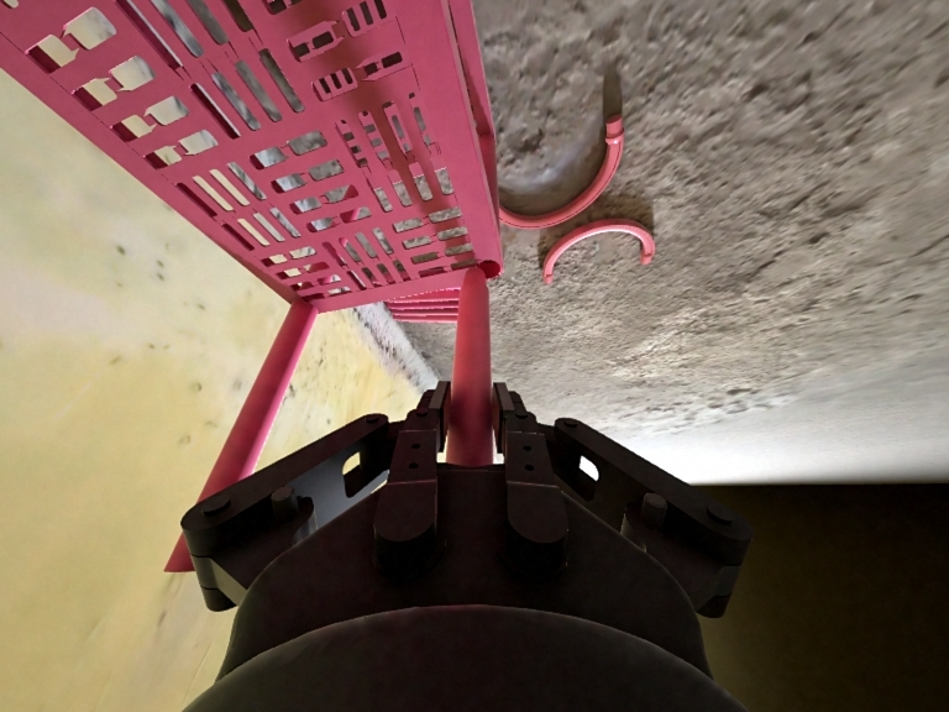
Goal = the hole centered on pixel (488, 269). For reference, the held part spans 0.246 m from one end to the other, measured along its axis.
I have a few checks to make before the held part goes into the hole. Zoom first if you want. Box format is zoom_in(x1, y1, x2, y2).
zoom_in(400, 230, 530, 360)
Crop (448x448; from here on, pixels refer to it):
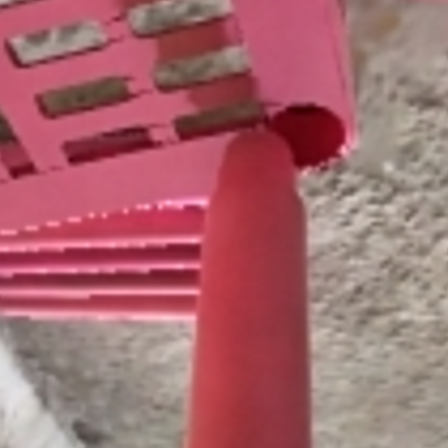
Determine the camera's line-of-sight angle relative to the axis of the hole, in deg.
41
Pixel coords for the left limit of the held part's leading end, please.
(222, 159)
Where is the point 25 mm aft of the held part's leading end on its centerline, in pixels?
(255, 218)
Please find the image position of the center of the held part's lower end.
(257, 159)
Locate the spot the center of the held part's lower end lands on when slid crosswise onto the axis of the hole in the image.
(305, 150)
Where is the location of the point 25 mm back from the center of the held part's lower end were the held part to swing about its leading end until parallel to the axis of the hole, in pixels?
(256, 230)
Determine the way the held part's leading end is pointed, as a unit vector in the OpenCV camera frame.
[0.02, -0.76, 0.65]
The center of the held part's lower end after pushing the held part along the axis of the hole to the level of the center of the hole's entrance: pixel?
(257, 146)
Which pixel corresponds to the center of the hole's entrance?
(305, 136)
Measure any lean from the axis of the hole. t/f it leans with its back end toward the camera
true
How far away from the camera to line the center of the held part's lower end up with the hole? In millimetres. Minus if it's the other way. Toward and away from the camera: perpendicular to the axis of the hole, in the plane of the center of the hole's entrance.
-3.0
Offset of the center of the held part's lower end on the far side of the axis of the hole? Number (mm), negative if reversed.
3.0
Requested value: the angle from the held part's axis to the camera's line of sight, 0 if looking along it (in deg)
33
